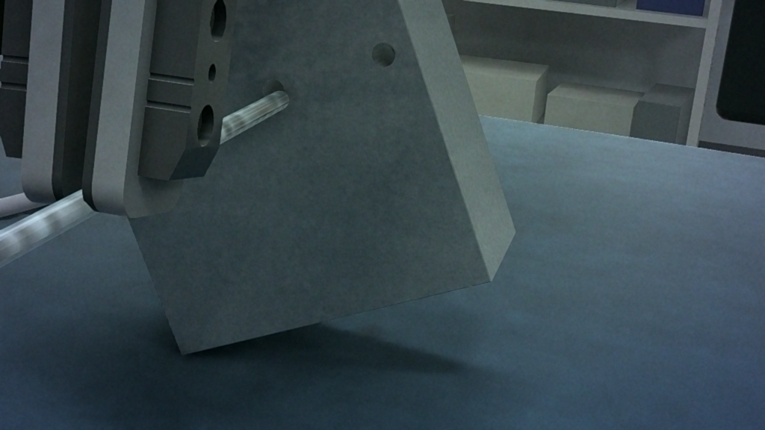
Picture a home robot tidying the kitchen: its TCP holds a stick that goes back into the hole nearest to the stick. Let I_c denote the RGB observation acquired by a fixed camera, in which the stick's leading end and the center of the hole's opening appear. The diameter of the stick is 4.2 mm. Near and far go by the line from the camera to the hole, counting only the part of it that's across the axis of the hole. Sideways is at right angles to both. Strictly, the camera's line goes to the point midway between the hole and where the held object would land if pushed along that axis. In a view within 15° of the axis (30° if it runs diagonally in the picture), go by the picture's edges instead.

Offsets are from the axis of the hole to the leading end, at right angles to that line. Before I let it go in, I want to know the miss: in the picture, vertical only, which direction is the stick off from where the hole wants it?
Down
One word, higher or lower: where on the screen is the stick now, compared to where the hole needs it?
lower
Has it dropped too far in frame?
Yes
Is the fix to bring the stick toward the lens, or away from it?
Away from the lens, 2 mm.
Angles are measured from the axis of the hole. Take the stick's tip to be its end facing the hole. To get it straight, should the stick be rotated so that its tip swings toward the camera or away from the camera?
Toward the camera
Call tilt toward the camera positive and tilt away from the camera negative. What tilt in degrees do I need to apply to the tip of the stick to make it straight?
+2.0°
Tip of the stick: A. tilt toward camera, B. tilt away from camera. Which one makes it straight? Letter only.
A
